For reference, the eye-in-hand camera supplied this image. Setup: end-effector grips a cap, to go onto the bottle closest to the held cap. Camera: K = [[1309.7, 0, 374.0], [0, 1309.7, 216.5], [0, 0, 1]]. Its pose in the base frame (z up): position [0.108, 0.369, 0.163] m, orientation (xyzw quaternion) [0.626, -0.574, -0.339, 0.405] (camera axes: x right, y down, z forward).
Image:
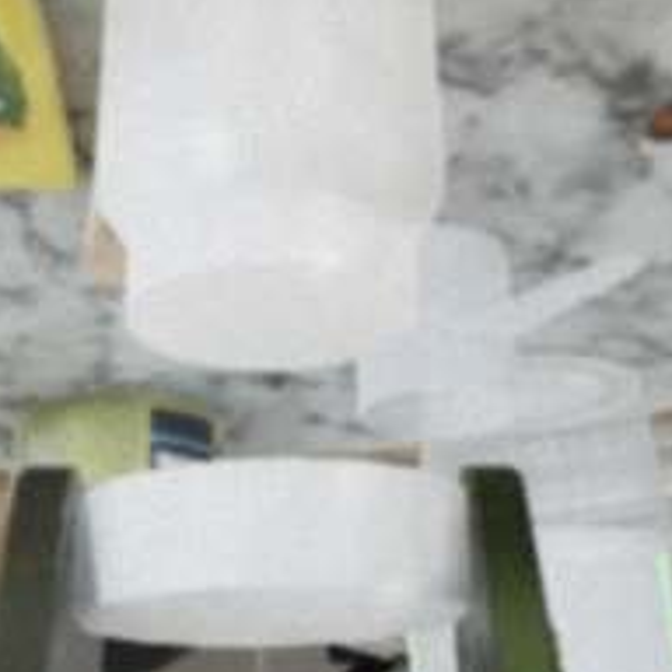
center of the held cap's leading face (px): (275, 508)
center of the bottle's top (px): (272, 321)
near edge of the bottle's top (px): (272, 261)
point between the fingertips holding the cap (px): (275, 495)
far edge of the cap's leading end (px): (276, 547)
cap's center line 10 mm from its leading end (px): (275, 594)
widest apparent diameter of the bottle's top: 294 px
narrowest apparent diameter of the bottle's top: 109 px
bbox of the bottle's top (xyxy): [124, 261, 418, 371]
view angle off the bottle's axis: 68.2 degrees
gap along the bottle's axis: 30.5 mm
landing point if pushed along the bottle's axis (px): (274, 274)
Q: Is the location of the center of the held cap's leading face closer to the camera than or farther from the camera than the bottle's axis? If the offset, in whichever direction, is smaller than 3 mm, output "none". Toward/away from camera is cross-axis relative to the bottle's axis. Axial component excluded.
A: closer
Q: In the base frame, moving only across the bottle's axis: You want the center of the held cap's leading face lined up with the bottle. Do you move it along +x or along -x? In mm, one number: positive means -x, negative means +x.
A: 16.6
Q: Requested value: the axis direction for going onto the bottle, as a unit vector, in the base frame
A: [0.00, 0.00, -1.00]
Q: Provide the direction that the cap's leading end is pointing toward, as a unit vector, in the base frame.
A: [0.02, -0.01, -1.00]
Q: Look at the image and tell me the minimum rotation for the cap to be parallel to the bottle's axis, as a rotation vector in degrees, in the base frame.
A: [0, 1, 0]
